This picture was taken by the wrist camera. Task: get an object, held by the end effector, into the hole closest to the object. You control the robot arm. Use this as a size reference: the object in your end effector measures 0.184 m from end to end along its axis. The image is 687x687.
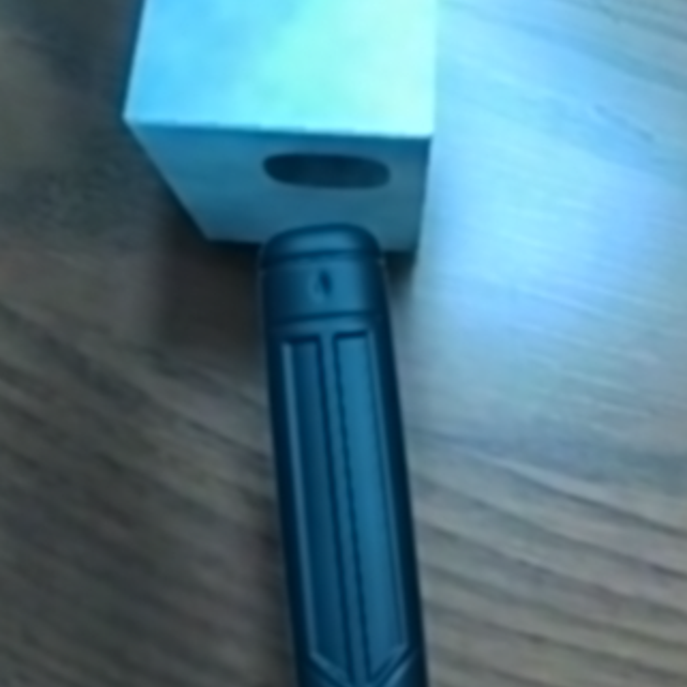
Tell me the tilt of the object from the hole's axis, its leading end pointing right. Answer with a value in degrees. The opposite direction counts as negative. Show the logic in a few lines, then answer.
Leading end at [318, 231]
50 mm back along its center line: [357, 627]
If it were straight, that would be at [285, 623]
The difference has a component of 70.9 px right
At about 8.66 px/mm, that's 70.9 / 8.66 = 8.2 mm
Its tail end leans asin(8.2 / 50) = 9° that way, so its leading end points left
=> -9
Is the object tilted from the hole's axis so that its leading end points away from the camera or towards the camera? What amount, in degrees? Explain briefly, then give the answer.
If it were straight, the object would be seen about 74° from end-on
It's seen about 68° from end-on
Its tail end leans 74 - 68 = 6° towards the camera, so its leading end points away from the camera
=> away, 6°
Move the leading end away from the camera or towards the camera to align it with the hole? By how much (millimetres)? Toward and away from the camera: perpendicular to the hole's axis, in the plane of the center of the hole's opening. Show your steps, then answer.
Leading end at [318, 231], hole at [326, 172]
Gap along the axis ≈ 12.2 mm
Pushed straight in, it lands at [325, 144]
Its miss has a component of 27.9 px towards the camera
Scale that way ≈ 2.47 px/mm
Offset = 27.9 / 2.47 = 11.3 mm
=> away, 11.3 mm
